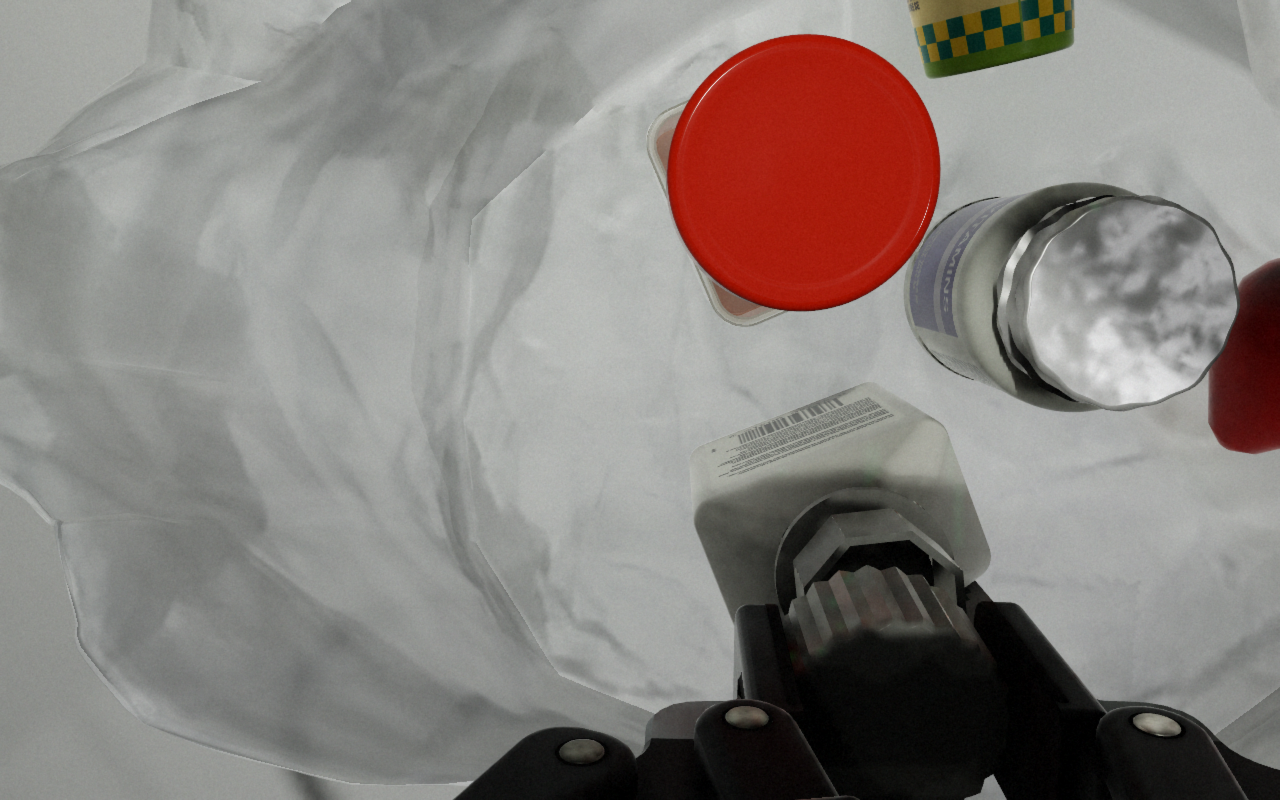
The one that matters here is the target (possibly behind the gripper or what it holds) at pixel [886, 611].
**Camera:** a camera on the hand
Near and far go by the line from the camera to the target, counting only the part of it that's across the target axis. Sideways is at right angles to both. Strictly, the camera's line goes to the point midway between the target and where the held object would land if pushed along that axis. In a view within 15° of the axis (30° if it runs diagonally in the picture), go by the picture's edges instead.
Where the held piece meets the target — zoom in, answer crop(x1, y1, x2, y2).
crop(690, 350, 1120, 780)
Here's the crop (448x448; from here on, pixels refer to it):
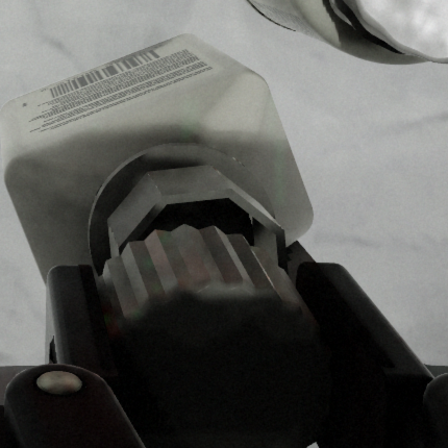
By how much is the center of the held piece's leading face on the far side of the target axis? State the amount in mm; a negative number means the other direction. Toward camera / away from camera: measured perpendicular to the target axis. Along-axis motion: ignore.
3.6
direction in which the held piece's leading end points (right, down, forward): [0.02, -0.21, 0.98]
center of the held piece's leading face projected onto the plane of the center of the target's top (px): (180, 310)
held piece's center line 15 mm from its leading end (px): (209, 377)
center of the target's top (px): (204, 272)
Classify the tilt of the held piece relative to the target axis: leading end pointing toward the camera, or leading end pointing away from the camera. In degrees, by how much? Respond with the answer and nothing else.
toward, 4.2°
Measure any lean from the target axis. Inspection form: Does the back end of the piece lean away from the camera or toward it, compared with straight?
The back end leans 4.2° away from the camera.
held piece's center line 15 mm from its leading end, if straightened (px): (208, 369)
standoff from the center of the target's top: 7.2 mm
